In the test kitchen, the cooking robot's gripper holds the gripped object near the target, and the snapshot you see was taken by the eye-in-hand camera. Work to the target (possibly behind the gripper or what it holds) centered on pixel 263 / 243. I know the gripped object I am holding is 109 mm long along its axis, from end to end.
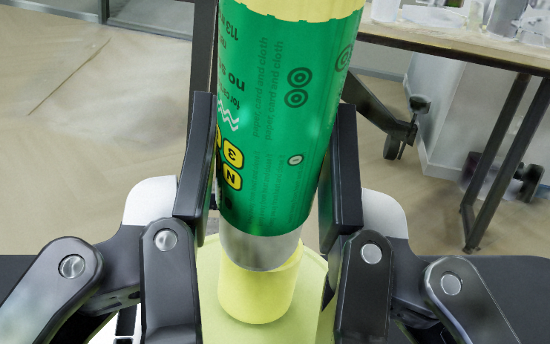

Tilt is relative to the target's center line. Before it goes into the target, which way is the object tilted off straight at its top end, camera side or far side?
Camera side

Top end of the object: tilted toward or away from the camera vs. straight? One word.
toward

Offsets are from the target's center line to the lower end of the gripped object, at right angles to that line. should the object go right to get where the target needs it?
yes

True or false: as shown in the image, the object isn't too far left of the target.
False

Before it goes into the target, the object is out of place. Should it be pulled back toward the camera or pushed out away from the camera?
Pushed out

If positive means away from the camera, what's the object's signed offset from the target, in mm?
-13.6 mm
